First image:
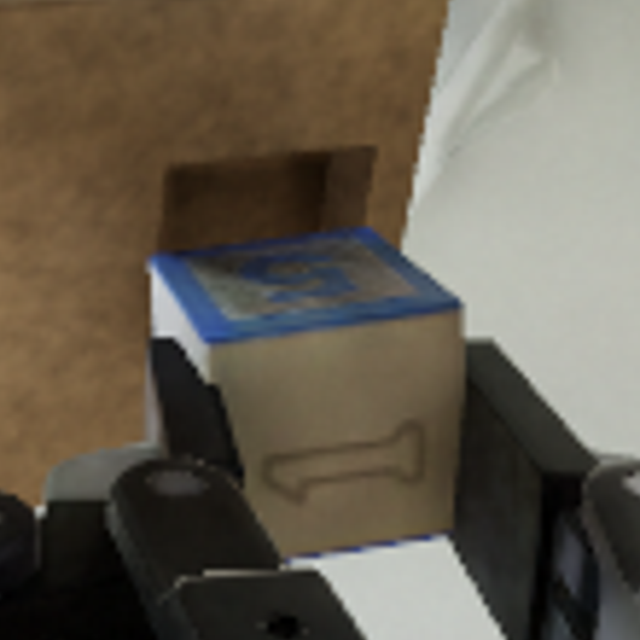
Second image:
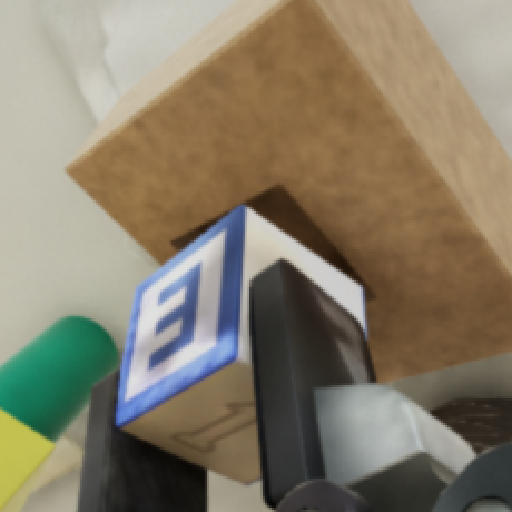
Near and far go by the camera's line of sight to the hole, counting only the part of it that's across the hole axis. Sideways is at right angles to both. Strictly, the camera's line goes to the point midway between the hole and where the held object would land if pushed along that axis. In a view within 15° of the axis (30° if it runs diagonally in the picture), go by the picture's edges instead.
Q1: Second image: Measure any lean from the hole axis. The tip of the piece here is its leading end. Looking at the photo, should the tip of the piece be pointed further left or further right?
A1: It should be pointed further right.

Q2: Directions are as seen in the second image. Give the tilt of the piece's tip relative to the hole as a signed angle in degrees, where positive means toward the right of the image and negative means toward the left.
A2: -16°

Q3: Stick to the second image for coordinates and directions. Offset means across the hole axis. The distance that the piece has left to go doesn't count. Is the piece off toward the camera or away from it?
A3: toward

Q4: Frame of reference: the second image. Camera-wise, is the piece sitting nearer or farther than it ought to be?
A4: nearer

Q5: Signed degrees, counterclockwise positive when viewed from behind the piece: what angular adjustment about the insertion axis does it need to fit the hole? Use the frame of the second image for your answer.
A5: -5

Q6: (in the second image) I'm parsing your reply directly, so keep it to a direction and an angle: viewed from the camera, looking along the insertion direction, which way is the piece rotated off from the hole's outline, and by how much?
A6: counterclockwise 5°

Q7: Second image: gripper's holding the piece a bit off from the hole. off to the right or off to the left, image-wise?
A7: to the left

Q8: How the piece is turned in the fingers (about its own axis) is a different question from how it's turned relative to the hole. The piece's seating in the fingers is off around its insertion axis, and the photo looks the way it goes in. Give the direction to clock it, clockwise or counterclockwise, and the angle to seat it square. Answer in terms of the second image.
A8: clockwise, 6°

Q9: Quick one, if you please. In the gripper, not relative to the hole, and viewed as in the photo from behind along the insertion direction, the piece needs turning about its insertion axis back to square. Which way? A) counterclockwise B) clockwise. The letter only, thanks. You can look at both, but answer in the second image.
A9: B

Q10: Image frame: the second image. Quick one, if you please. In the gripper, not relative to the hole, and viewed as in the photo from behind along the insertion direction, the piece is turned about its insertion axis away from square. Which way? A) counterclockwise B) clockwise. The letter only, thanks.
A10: A
